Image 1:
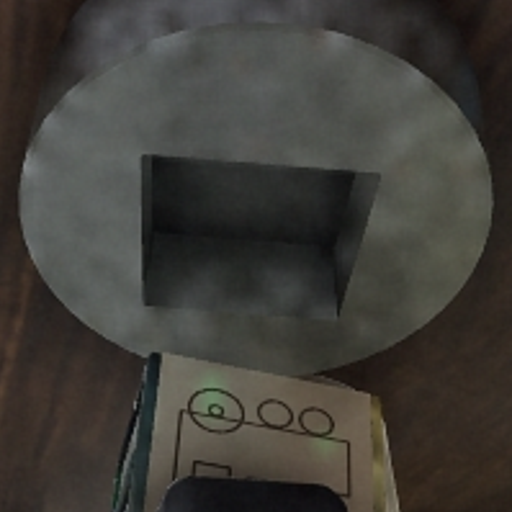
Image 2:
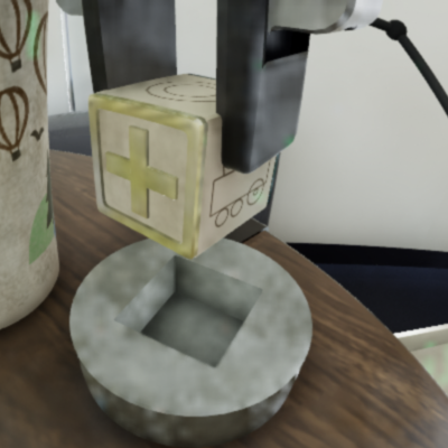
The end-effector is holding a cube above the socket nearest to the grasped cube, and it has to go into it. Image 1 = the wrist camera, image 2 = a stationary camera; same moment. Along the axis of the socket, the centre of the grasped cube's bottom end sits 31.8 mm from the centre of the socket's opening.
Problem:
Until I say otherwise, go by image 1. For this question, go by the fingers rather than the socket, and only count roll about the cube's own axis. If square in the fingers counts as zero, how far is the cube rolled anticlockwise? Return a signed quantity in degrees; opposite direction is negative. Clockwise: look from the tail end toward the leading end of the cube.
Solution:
0
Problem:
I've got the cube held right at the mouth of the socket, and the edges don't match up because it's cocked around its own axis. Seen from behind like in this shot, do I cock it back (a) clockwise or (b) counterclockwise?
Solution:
b
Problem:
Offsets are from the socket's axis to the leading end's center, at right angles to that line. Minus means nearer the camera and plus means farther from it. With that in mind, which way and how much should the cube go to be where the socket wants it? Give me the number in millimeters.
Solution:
-3.4 mm
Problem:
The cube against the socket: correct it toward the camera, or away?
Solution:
toward the camera
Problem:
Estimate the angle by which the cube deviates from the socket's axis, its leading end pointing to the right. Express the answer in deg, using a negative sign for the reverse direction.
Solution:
1
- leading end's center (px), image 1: [238, 428]
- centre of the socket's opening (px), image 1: [249, 246]
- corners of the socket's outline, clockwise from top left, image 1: [140, 154], [382, 173], [337, 321], [142, 305]
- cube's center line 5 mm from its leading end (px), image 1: [236, 458]
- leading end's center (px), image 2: [185, 207]
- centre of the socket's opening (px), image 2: [192, 303]
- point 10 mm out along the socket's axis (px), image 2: [193, 278]
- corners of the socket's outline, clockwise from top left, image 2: [174, 255], [263, 289], [215, 368], [113, 320]
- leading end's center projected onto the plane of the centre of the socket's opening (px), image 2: [182, 299]
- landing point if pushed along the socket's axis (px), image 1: [246, 261]
